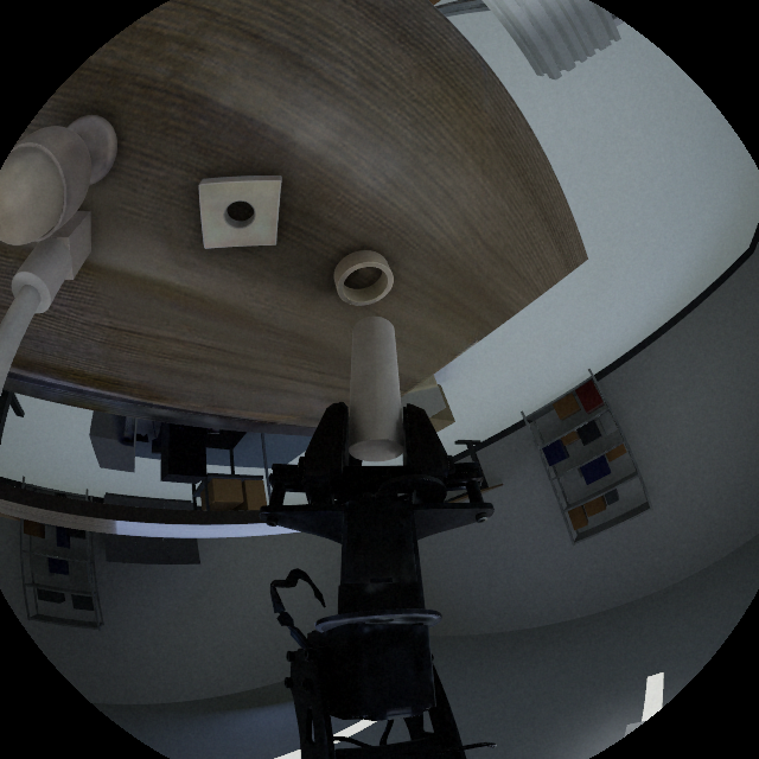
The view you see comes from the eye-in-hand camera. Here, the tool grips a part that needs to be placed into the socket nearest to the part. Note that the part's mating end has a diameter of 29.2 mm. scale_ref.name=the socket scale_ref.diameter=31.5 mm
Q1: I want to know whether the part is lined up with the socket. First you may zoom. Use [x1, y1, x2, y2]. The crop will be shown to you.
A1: [230, 160, 490, 420]
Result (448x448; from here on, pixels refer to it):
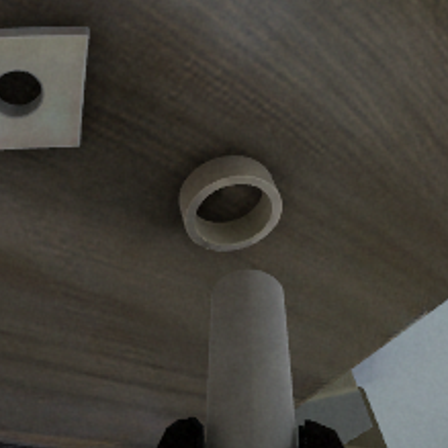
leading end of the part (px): (247, 296)
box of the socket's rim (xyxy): [195, 184, 273, 245]
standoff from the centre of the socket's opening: 26.7 mm
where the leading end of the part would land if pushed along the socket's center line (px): (232, 251)
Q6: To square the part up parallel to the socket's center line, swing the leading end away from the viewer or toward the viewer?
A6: toward
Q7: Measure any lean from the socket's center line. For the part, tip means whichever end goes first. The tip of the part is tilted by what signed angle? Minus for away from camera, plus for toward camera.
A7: -10°
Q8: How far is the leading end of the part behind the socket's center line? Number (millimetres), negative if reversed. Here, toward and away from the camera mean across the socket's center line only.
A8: 19.3
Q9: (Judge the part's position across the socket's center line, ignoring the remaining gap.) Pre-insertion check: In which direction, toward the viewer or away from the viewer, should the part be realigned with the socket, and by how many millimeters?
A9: Toward the viewer, 19.3 mm
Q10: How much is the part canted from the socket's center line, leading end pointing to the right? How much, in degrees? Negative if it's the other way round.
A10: 11
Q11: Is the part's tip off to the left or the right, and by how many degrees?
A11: The right, 11°
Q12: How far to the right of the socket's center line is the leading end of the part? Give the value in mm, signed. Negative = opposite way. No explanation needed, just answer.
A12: -5.3
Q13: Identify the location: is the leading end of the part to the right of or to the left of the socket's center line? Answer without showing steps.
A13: left
